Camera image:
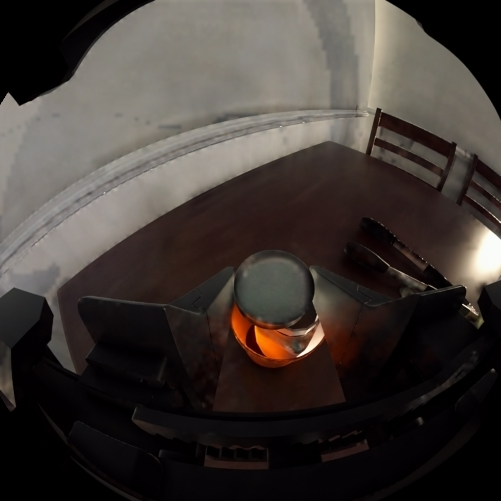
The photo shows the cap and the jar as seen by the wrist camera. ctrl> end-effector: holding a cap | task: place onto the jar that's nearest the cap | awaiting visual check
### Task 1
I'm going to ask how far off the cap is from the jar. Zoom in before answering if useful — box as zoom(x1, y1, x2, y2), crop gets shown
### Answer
zoom(170, 210, 340, 380)
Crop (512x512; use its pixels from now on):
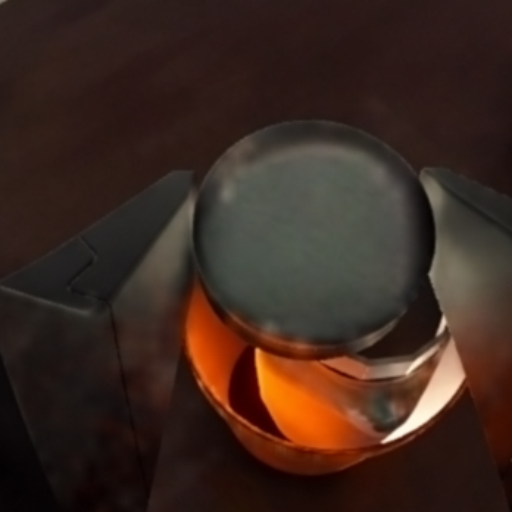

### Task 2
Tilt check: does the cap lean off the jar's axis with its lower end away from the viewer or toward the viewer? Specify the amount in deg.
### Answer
Away, 8°

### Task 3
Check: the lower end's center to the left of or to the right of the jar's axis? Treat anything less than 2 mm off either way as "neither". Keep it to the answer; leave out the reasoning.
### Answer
Left

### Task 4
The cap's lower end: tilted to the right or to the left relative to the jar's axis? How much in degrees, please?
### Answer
Left, 3°

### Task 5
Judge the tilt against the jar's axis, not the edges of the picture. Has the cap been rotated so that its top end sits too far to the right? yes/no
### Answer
yes
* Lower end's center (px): (309, 250)
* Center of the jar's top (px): (378, 286)
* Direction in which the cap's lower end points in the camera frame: [0.00, 0.56, 0.83]
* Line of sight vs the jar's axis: 28°
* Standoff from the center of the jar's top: 16.1 mm
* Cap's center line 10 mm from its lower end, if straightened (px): (313, 221)
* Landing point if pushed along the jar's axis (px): (303, 288)
